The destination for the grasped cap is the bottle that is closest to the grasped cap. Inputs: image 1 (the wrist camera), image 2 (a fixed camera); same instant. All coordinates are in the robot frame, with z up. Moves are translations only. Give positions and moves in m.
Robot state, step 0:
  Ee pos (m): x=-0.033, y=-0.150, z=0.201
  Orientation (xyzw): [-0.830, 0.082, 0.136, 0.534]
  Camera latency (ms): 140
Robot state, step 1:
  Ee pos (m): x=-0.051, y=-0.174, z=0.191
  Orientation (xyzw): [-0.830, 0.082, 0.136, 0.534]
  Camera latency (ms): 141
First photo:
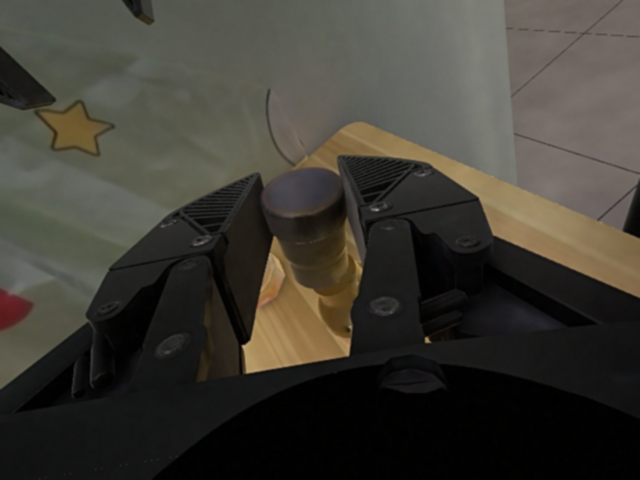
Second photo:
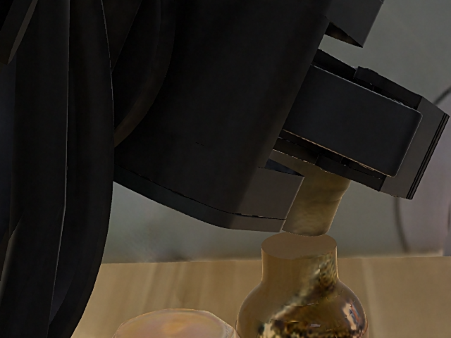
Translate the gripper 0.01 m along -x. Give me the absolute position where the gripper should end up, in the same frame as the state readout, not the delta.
x=-0.061, y=-0.174, z=0.191
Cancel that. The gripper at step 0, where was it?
x=-0.033, y=-0.150, z=0.201
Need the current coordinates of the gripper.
x=-0.051, y=-0.174, z=0.191
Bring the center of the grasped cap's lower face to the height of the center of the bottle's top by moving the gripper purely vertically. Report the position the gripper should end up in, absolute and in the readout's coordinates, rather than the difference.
x=-0.051, y=-0.174, z=0.181
